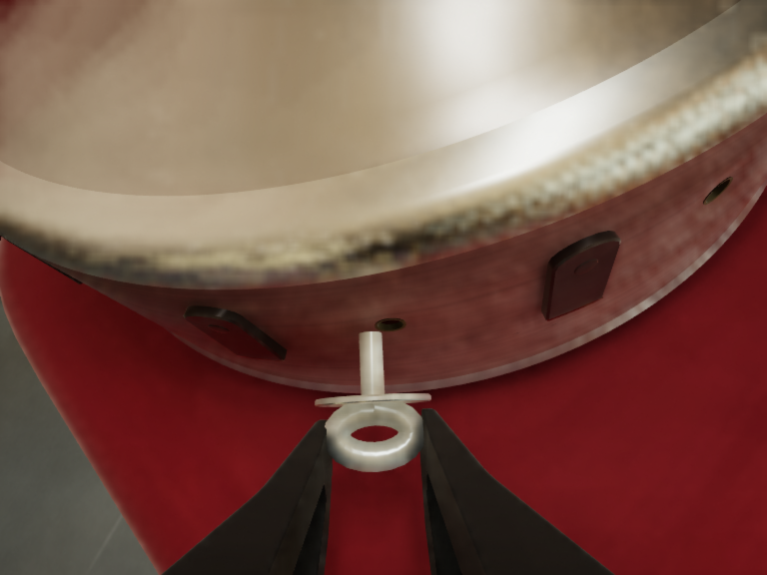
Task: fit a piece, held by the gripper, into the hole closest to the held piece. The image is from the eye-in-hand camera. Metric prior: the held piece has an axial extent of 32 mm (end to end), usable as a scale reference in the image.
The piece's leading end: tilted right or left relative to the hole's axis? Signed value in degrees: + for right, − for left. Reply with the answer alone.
1

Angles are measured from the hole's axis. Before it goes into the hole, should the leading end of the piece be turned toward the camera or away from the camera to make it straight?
away

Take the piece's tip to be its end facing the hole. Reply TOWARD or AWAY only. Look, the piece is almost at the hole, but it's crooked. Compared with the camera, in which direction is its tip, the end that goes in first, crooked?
TOWARD

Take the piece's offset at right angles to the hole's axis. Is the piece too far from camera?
No

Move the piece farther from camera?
Yes

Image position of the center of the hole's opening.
[390, 325]

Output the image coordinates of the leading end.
[370, 333]

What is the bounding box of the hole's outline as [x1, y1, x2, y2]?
[378, 320, 403, 330]

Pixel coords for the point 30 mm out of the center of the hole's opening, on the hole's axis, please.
[399, 450]

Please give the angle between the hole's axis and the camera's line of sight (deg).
67°

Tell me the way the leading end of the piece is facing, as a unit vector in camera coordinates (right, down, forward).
[-0.05, -0.96, 0.27]

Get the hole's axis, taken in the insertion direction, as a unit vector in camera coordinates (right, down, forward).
[-0.06, -0.88, 0.46]

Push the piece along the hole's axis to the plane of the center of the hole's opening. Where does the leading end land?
[369, 323]

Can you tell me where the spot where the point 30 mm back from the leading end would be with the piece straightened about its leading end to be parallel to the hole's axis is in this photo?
[376, 463]

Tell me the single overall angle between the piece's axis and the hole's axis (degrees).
12°
